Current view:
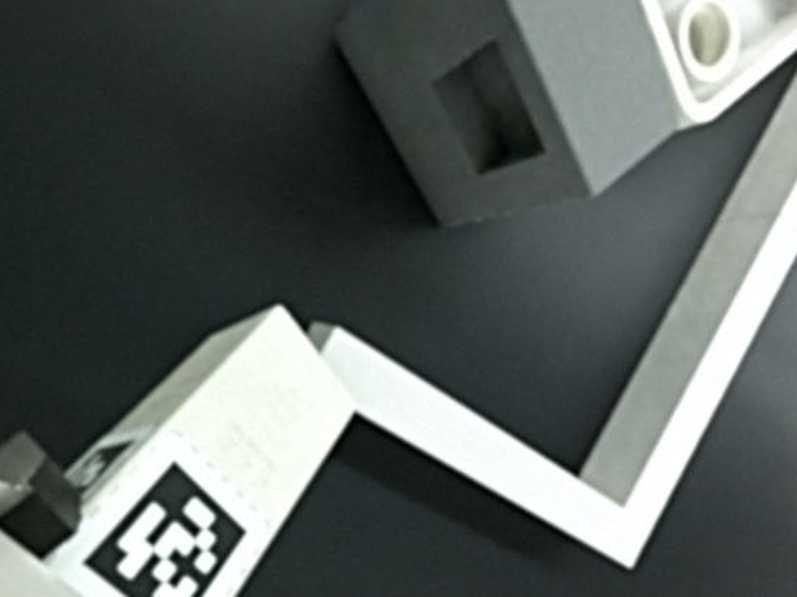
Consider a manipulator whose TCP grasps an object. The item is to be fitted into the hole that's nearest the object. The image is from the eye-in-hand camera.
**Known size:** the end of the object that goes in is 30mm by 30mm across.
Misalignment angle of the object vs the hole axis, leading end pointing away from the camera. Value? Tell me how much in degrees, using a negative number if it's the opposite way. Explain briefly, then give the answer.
If it were straight, the object would be seen about 86° from end-on
It's seen about 56° from end-on
Its rear end leans 86 - 56 = 30° toward the camera, so its leading end points away from the camera
So: 30
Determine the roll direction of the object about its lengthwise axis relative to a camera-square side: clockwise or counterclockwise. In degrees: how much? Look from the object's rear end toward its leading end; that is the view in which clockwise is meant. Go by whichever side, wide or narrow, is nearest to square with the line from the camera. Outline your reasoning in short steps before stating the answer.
Across its leading end, its midline runs from (243, 321) to (318, 411)
Square to the camera, that would run from (234, 329) to (329, 406)
So it's rolled about 19° clockwise
So: Clockwise, 19°
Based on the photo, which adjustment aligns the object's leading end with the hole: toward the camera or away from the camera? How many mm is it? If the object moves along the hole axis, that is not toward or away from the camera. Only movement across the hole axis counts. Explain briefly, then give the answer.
Leading end at (282, 368), hole at (484, 115)
Gap along the axis ≈ 88.4 mm
Pushed straight in, it lands at (531, 173)
Its miss has a component of 8.1 px toward the camera
Scale that way ≈ 2.42 px/mm
Offset = 8.1 / 2.42 = 3.3 mm
So: Away, 3.3 mm
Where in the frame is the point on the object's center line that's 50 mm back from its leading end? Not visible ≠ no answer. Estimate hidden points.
(134, 544)
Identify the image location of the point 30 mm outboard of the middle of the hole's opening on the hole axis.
(405, 173)
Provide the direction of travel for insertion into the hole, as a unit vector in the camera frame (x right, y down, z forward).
[0.76, -0.62, 0.19]
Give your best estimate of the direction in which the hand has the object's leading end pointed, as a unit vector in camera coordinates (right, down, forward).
[0.44, -0.63, 0.64]
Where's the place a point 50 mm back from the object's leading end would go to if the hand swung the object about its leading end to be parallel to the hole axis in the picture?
(108, 505)
